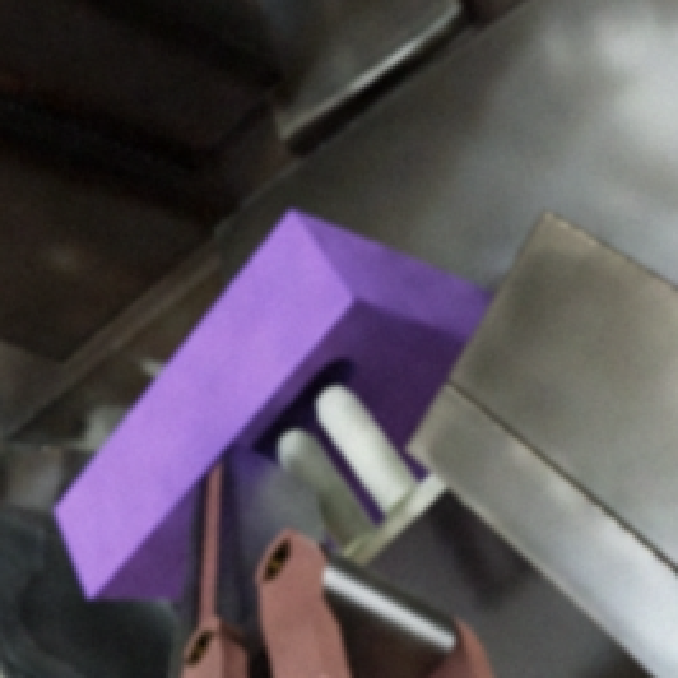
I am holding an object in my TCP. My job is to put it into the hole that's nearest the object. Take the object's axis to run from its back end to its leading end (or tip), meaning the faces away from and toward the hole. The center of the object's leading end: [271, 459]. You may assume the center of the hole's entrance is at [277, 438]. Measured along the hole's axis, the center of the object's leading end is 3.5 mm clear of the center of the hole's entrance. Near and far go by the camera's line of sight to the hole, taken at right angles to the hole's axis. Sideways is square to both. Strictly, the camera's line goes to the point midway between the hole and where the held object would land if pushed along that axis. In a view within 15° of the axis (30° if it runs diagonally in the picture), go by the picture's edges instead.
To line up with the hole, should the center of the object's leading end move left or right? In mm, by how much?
Right, 3.3 mm
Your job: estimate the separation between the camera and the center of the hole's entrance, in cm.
21.8 cm
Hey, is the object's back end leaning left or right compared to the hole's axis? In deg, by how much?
Right, 4.4°
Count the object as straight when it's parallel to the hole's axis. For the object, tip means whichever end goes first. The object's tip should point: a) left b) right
b
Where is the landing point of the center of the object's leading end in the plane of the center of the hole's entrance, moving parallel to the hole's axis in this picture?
[264, 446]
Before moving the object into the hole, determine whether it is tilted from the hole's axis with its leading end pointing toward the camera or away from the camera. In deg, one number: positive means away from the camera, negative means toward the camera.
-4.9
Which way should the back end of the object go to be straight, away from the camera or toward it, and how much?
Toward the camera, 4.9 degrees.
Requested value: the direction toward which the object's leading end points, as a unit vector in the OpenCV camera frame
[-0.45, -0.76, 0.48]
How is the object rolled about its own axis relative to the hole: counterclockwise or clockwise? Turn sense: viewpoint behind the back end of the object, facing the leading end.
Clockwise
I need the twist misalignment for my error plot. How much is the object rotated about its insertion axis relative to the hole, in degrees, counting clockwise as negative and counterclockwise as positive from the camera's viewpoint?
-1.9°
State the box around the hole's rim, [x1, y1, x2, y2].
[203, 358, 356, 509]
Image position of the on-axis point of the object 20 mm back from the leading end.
[319, 533]
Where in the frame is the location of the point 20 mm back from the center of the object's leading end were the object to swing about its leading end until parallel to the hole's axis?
[311, 534]
